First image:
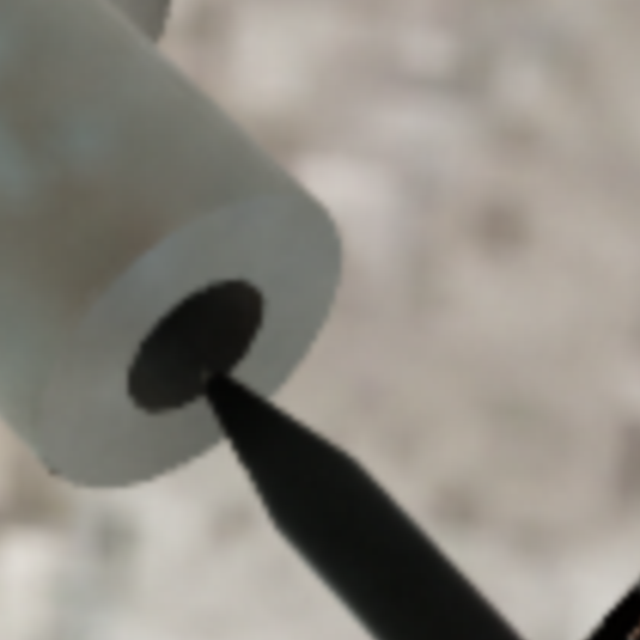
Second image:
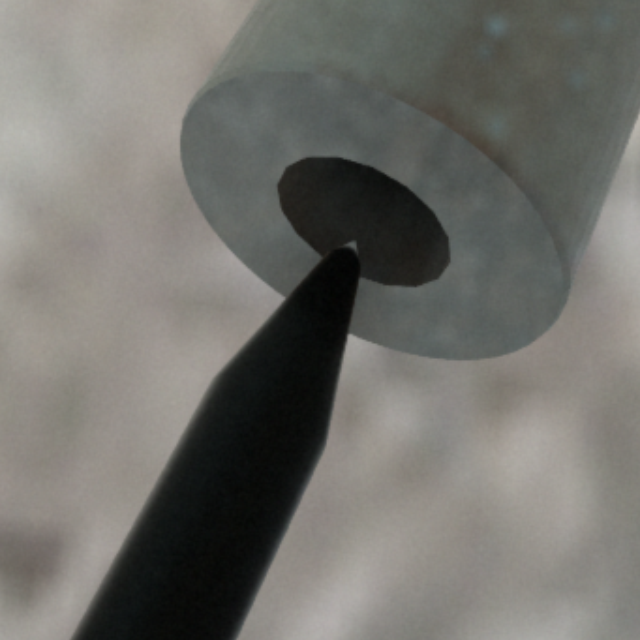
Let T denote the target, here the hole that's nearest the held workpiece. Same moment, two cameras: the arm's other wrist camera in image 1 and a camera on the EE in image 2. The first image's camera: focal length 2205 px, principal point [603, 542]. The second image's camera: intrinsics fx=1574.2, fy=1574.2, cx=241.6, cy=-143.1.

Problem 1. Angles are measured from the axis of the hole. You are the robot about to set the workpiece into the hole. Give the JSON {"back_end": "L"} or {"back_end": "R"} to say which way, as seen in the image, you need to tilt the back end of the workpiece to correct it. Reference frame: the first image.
{"back_end": "R"}

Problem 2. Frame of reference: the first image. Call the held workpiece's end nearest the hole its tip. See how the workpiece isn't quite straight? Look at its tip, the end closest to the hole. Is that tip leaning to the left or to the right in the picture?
Right

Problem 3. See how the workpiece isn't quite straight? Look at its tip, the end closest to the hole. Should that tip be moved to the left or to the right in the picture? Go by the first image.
Left

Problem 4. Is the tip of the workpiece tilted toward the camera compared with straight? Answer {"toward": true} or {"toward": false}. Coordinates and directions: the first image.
{"toward": false}

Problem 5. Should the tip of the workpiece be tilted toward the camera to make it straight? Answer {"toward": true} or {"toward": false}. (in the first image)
{"toward": true}

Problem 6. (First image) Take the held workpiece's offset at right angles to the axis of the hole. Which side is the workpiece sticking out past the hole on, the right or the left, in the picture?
left

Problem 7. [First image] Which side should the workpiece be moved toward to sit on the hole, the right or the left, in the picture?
right

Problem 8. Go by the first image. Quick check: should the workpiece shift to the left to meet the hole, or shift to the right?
It should shift to the right.

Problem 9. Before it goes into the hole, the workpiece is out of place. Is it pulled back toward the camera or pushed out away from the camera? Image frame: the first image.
Pulled back
